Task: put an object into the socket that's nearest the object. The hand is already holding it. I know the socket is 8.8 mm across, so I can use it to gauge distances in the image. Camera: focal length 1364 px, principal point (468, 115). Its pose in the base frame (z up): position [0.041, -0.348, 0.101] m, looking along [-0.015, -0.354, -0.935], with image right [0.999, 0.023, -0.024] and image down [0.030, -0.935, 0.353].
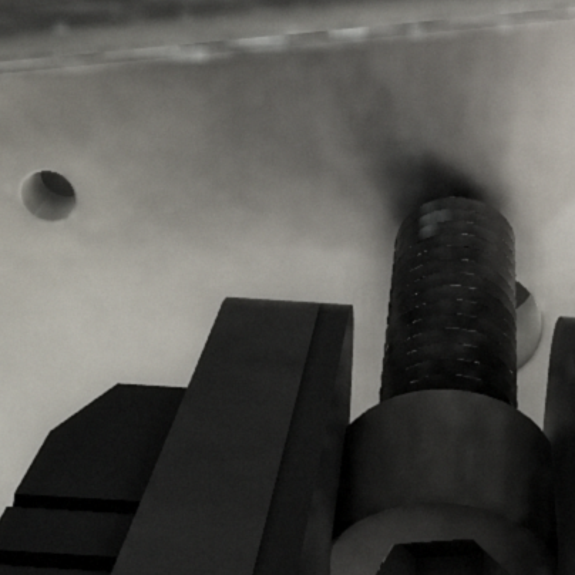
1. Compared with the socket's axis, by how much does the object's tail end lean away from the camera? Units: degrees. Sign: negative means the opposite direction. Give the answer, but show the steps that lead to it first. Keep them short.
If it were straight, the object would be seen about 26° from end-on
It's seen about 38° from end-on
Its tail end leans 38 - 26 = 12° away from the camera, so its leading end points towards the camera
Answer: 12
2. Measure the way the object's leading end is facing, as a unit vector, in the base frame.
[-0.01, 0.21, -0.98]
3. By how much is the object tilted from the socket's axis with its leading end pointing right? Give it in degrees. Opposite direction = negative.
-1
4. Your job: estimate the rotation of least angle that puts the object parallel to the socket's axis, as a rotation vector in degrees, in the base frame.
[-12, -1, 0]
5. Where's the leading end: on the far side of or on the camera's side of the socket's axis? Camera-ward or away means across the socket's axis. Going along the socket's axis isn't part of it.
camera's side
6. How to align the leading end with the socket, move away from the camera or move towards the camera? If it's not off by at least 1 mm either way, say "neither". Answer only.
away
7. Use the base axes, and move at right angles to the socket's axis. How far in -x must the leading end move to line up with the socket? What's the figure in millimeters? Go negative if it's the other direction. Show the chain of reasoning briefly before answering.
Move right ≈ 2.0 mm, along [1.00, -0.02, 0.00]
Move away from the camera ≈ 7.7 mm, along [-0.02, -1.00, 0.00]
x: 2.0 × 1.0 + 7.7 × -0.02 = 1.8 mm
Answer: -1.8
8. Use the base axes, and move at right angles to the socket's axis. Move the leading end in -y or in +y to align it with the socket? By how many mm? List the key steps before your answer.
Move right ≈ 2.0 mm, along [1.00, -0.02, 0.00]
Move away from the camera ≈ 7.7 mm, along [-0.02, -1.00, 0.00]
y: 2.0 × -0.02 + 7.7 × -1.0 = -7.7 mm
Answer: -y, 7.7 mm
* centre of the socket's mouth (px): (479, 327)
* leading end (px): (455, 242)
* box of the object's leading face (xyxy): [395, 194, 514, 288]
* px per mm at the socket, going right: 13.9
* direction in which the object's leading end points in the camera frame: [0.02, -0.55, 0.84]
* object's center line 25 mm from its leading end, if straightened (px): (438, 457)
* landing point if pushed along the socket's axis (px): (456, 228)
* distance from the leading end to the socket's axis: 8.0 mm
